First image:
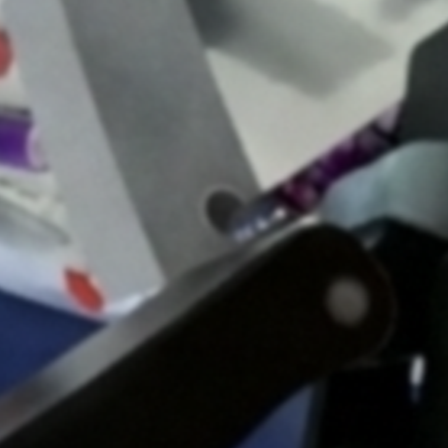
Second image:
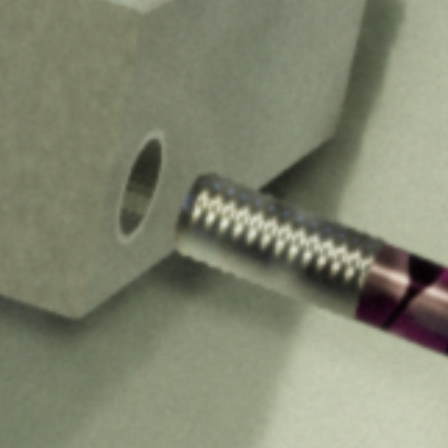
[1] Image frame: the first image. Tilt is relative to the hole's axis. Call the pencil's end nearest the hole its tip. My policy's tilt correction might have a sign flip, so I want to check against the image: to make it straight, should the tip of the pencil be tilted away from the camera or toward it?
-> The tip should be tilted away from the camera.
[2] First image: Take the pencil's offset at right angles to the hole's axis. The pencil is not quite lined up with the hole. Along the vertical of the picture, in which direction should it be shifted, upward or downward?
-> Upward
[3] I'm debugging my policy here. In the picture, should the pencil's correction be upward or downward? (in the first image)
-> Upward
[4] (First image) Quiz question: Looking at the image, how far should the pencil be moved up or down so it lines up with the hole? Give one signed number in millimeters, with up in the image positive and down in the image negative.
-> +4.9 mm
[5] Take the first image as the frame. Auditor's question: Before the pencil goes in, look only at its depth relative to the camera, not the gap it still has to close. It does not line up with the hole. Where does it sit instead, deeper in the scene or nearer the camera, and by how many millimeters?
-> Nearer the camera, 1.4 mm
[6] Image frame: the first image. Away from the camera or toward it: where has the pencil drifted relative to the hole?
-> Toward it
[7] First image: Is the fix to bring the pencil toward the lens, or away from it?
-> Away from the lens, 1.4 mm.
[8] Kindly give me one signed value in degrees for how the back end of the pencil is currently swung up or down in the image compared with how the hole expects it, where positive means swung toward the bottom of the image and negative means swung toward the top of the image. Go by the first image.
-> -4.7°
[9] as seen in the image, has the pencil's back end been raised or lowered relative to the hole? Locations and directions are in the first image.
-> it's been raised.
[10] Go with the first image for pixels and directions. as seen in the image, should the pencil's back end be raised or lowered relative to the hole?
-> it should be lowered.
